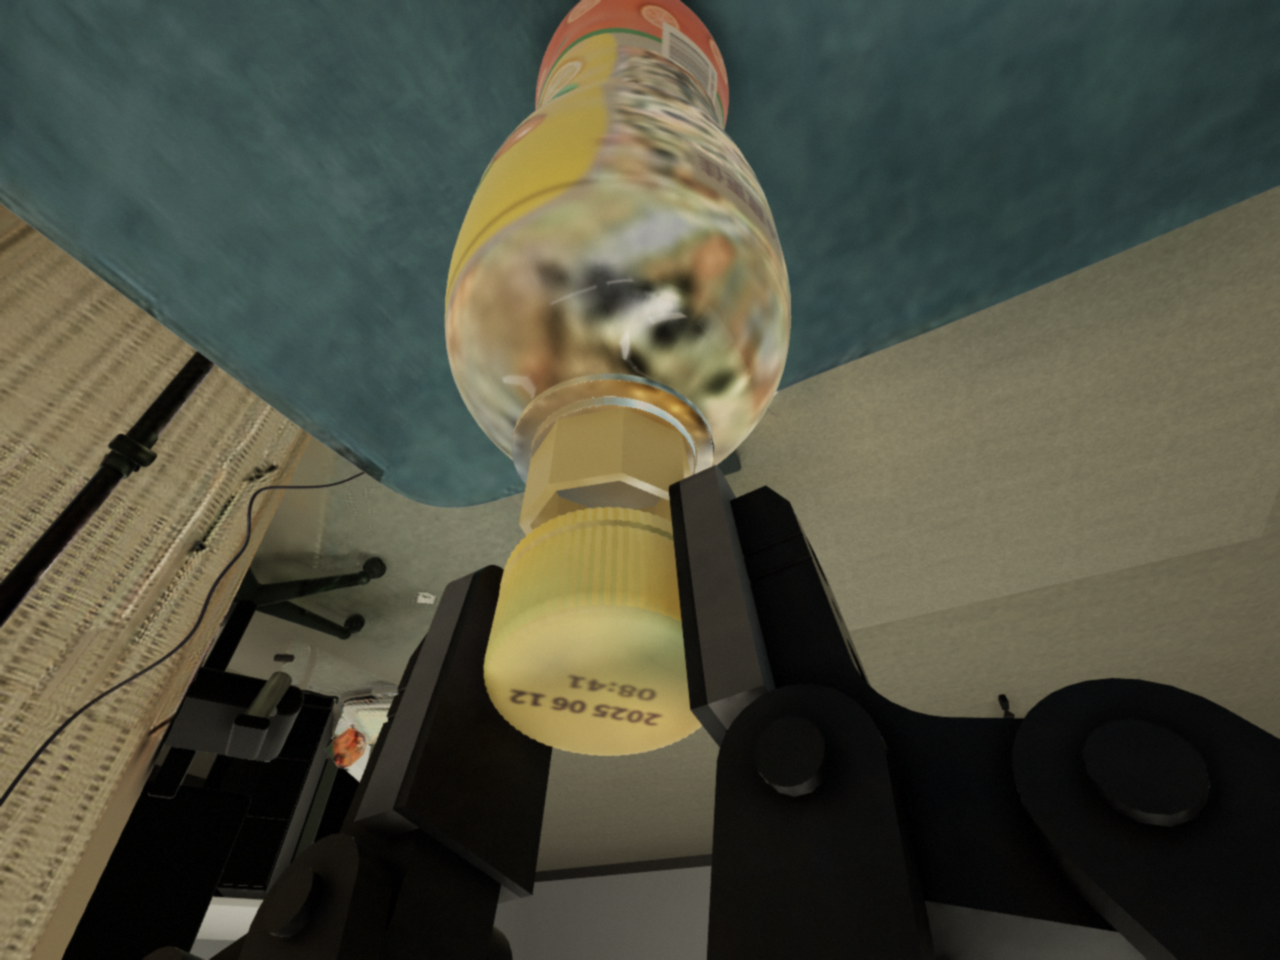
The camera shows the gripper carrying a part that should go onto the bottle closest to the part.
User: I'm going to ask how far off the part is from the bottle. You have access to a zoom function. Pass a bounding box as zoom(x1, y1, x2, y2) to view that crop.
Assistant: zoom(390, 430, 740, 780)
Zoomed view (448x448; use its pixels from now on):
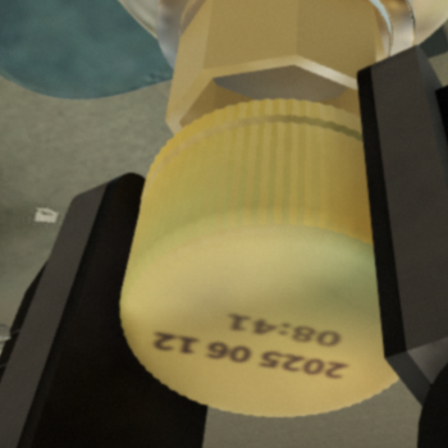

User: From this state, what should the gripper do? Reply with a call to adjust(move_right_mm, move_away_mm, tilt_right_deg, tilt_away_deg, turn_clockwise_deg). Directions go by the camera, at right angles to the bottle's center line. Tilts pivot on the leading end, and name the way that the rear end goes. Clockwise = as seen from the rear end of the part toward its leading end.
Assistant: adjust(-0.6, -6.2, 0, 13, 0)

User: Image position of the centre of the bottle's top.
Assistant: (281, 132)

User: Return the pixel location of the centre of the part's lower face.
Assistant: (282, 206)

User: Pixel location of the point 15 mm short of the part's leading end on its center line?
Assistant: (278, 318)

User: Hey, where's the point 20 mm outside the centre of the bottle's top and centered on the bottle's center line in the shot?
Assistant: (271, 302)

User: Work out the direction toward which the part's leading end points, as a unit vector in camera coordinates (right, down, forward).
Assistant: [-0.01, -0.56, 0.83]

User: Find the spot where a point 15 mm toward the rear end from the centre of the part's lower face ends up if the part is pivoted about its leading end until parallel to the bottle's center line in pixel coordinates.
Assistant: (276, 337)

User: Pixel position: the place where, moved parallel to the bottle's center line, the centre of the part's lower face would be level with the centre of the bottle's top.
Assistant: (284, 164)
